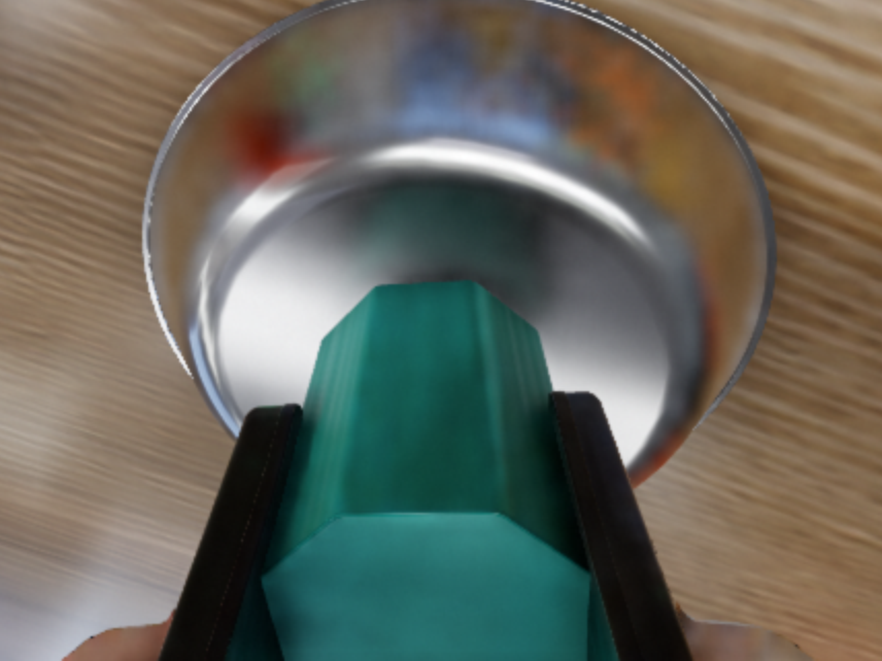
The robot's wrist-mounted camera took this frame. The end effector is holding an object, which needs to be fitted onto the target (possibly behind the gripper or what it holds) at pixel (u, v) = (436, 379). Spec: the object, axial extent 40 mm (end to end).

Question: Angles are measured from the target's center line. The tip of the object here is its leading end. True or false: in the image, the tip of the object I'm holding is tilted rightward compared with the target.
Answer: False

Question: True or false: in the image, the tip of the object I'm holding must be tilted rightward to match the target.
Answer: True

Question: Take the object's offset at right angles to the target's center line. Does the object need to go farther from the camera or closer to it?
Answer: Farther from the camera, by 5.0 mm.

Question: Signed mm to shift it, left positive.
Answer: -1.0 mm

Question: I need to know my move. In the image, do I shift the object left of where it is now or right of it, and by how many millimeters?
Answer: Right of it, 1.0 mm

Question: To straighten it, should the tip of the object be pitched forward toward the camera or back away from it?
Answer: The tip should be pitched forward toward the camera.

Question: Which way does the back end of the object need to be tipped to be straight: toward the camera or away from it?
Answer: The back end needs to be tipped away from the camera.

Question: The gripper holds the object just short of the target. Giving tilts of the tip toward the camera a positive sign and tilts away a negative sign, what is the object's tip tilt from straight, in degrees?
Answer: -2°
